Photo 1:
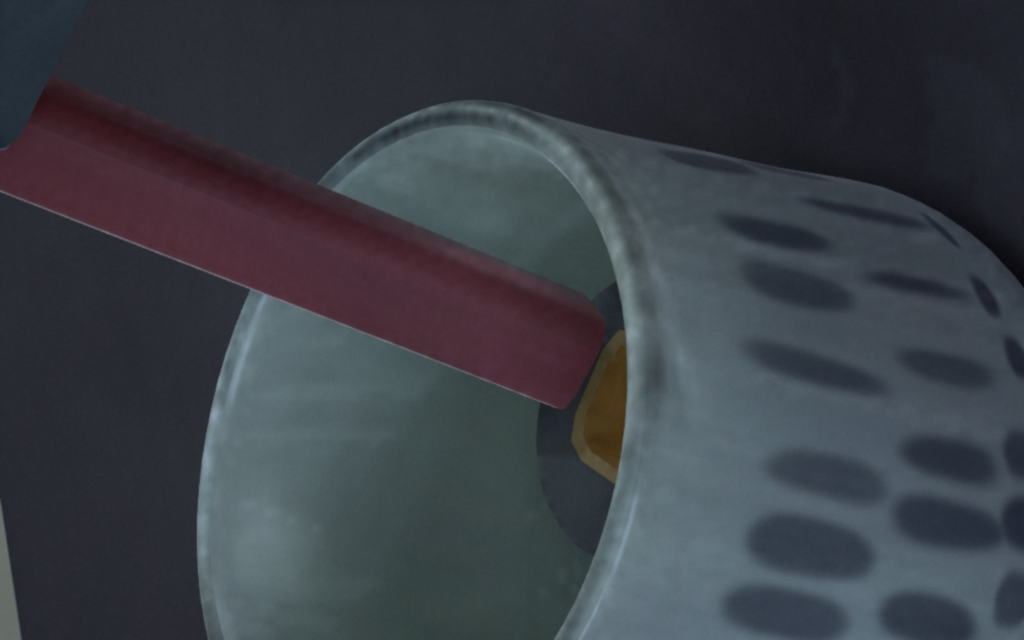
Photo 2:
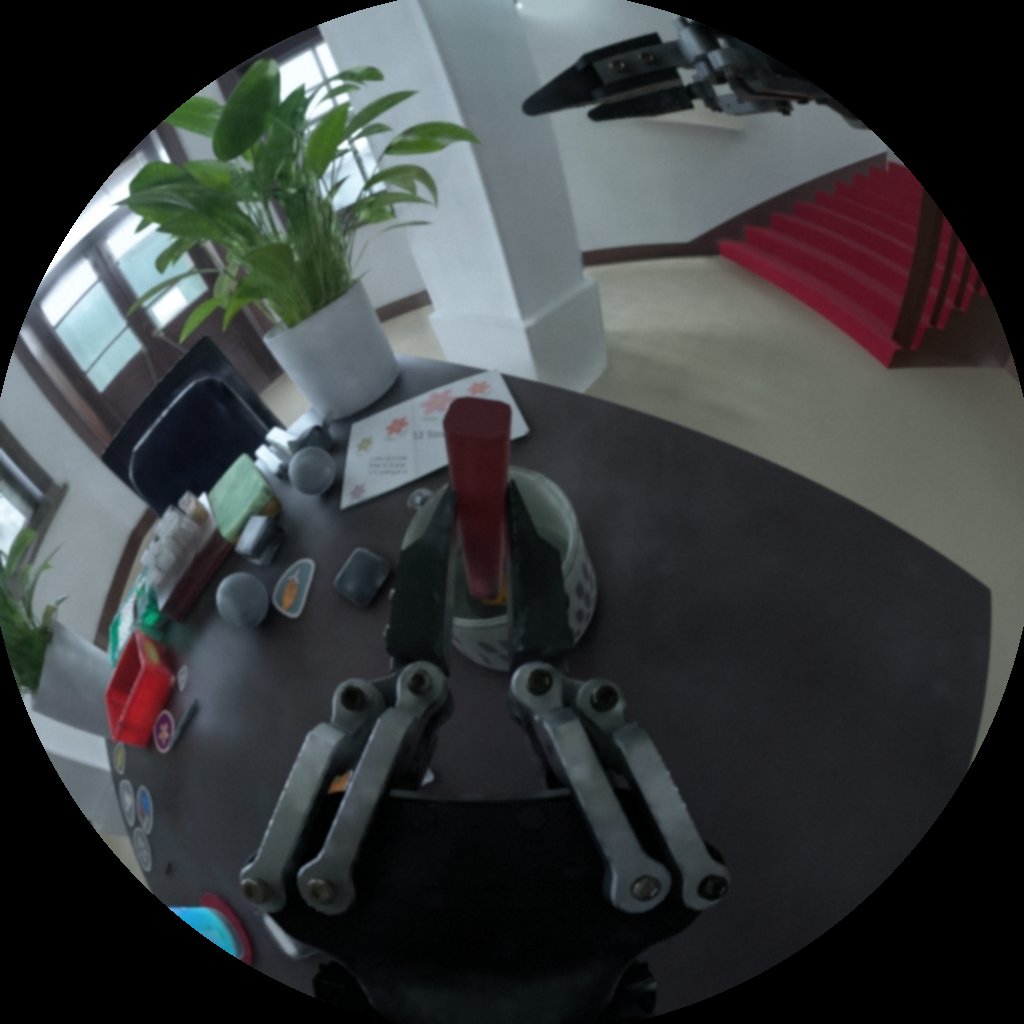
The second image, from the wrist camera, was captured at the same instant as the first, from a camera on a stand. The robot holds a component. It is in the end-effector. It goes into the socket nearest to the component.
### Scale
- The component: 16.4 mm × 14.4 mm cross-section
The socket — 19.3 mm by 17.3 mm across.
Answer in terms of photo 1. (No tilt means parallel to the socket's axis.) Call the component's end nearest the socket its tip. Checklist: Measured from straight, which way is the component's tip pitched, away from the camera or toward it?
The tip is pitched 15° toward the camera.
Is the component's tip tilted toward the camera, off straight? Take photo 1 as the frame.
Yes.
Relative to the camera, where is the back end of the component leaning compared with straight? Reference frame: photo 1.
Away from the camera
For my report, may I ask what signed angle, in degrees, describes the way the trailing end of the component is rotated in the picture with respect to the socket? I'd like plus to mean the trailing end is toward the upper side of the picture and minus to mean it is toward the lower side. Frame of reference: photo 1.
+6°
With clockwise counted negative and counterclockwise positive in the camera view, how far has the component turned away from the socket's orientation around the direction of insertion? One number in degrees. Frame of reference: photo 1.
-7°
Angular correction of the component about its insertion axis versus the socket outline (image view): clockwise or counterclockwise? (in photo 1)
counterclockwise
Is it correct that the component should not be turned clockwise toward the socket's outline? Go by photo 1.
Yes
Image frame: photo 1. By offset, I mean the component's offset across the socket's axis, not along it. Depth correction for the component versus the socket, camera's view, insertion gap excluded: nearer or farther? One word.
farther
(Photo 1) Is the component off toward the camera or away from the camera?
toward the camera
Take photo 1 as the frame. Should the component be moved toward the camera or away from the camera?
away from the camera
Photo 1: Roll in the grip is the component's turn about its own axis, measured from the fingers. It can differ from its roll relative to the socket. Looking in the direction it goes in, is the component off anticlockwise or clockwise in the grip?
clockwise
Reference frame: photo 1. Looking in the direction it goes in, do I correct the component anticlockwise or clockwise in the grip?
anticlockwise
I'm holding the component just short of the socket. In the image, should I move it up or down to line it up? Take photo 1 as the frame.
down
